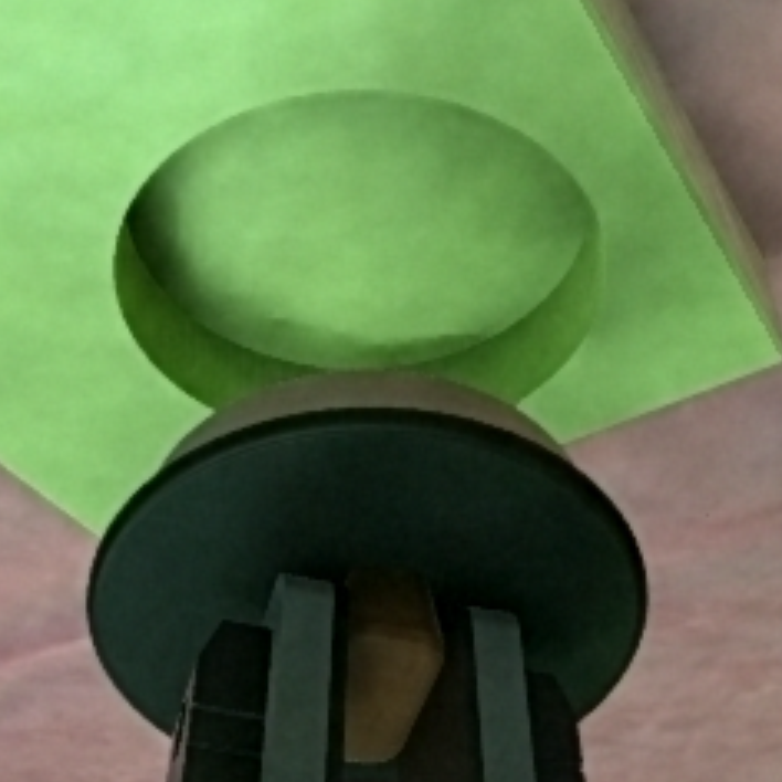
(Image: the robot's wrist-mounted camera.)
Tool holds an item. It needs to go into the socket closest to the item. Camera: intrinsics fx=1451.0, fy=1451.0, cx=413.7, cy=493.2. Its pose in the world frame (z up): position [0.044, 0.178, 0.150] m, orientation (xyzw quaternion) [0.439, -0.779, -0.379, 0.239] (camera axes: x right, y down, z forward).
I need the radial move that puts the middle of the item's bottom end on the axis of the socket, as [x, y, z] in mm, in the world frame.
[4.2, -2.5, 0.0]

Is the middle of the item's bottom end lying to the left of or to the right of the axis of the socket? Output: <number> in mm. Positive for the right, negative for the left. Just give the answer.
0.0

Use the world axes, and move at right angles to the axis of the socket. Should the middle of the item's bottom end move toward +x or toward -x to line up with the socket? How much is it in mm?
+x, 4.2 mm

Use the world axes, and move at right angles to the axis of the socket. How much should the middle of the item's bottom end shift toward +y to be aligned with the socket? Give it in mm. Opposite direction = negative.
-2.5

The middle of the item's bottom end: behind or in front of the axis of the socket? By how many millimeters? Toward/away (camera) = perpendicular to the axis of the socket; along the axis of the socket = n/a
behind, 4.9 mm

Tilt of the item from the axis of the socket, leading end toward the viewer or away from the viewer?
away

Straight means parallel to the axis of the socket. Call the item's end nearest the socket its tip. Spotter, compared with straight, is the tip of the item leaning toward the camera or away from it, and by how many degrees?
Away from the camera, 9°
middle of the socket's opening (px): [361, 290]
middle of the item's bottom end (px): [368, 539]
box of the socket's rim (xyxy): [115, 89, 604, 443]
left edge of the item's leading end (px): [143, 544]
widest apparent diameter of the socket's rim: 492 px
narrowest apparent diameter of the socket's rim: 353 px
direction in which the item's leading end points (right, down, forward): [-0.03, -0.70, 0.72]
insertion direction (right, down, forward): [-0.04, -0.80, 0.60]
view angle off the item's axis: 46°
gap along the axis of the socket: 35.1 mm
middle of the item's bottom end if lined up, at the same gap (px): [367, 514]
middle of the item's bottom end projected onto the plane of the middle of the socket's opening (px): [362, 317]
